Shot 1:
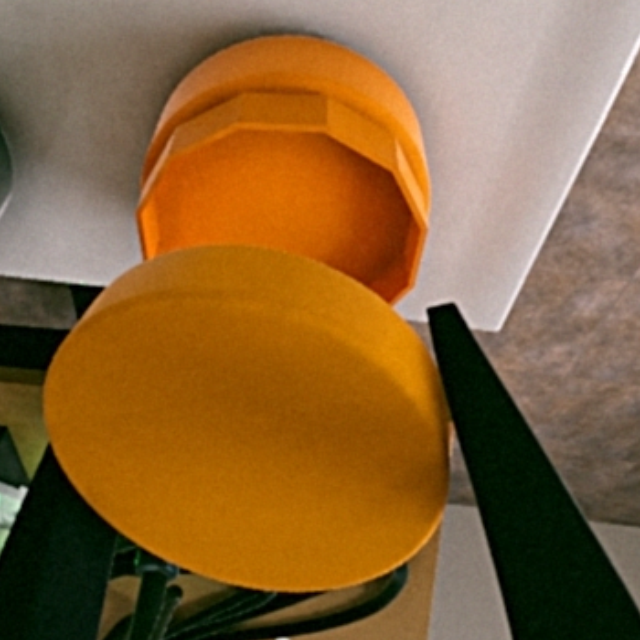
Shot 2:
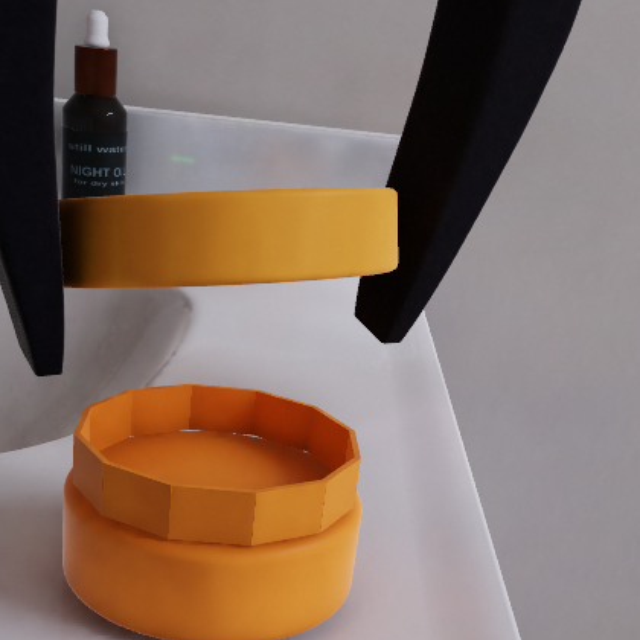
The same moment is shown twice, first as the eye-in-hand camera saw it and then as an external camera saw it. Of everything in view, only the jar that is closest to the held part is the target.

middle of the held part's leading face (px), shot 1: (252, 405)
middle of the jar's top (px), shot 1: (277, 251)
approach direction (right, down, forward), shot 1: [0.11, -0.70, 0.70]
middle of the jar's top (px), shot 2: (219, 431)
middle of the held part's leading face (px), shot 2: (221, 276)
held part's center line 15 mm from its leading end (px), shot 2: (217, 202)
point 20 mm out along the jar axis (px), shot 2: (226, 348)
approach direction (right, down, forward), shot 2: [-0.10, 0.90, 0.43]
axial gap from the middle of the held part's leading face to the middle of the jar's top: 38.0 mm
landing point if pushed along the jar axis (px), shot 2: (209, 443)
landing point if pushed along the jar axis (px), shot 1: (268, 275)
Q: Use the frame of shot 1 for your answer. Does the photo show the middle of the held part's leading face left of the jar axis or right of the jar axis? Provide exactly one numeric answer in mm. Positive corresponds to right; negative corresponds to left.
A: -1.5
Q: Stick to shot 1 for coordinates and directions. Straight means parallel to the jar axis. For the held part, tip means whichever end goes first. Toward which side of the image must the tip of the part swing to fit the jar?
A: Left
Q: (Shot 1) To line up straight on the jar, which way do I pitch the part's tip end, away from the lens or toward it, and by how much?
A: Toward the lens, 10°
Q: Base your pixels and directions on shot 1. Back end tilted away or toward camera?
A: toward
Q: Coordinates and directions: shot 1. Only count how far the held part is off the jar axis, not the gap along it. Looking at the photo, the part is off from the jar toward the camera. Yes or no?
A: No
